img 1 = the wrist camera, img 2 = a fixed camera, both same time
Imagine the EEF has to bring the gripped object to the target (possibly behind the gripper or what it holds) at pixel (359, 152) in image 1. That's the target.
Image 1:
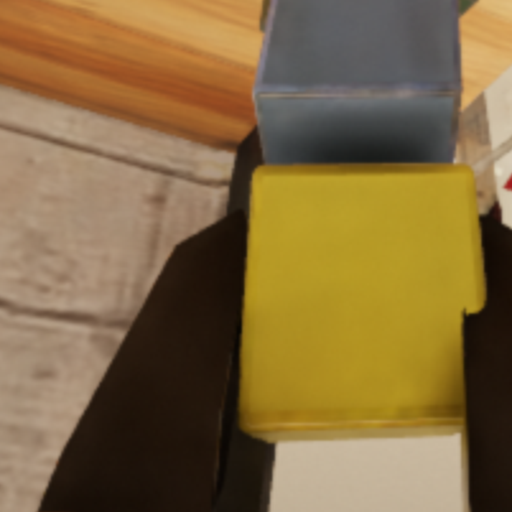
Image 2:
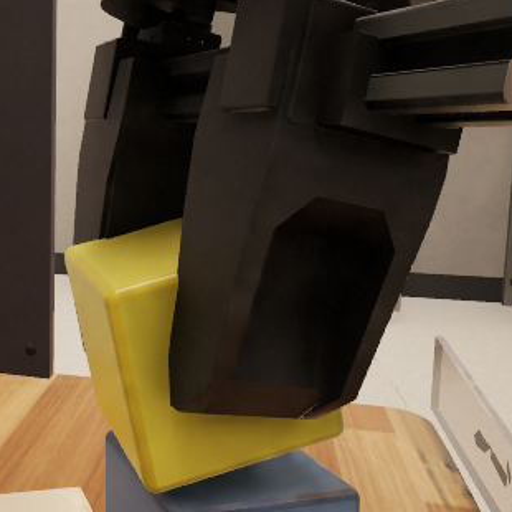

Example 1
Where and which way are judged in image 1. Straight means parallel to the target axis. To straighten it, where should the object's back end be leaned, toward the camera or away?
It should be leaned toward the camera.
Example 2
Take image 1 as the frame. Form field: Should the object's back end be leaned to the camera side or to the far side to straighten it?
The back end should be leaned 14° to the camera side.
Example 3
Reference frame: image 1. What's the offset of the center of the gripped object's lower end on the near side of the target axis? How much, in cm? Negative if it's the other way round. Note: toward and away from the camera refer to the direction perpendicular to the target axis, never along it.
-0.20
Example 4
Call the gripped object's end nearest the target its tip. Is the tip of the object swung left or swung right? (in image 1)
It's swung left.
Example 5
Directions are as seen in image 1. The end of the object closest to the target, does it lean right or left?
It leans left.
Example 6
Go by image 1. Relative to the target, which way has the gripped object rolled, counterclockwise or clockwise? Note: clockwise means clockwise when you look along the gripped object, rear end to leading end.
Clockwise
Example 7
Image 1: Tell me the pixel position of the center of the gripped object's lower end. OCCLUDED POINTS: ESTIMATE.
[357, 194]
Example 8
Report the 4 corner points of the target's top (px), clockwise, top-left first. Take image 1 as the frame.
[249, 92], [465, 90], [451, 202], [269, 204]
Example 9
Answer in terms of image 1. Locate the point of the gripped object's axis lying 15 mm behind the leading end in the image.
[360, 307]
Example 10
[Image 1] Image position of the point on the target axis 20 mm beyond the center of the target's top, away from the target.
[359, 287]
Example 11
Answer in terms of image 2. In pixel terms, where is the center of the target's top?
[222, 456]
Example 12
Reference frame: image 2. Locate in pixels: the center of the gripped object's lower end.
[210, 422]
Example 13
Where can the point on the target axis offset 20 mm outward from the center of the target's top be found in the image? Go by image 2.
[226, 331]
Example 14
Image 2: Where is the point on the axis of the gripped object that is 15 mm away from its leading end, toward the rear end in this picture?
[193, 332]
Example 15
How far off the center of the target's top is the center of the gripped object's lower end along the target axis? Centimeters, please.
0.56 cm
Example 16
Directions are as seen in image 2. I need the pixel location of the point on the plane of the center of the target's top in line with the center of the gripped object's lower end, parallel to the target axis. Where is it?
[209, 457]
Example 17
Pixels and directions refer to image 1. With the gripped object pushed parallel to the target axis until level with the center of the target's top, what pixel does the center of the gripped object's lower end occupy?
[357, 159]
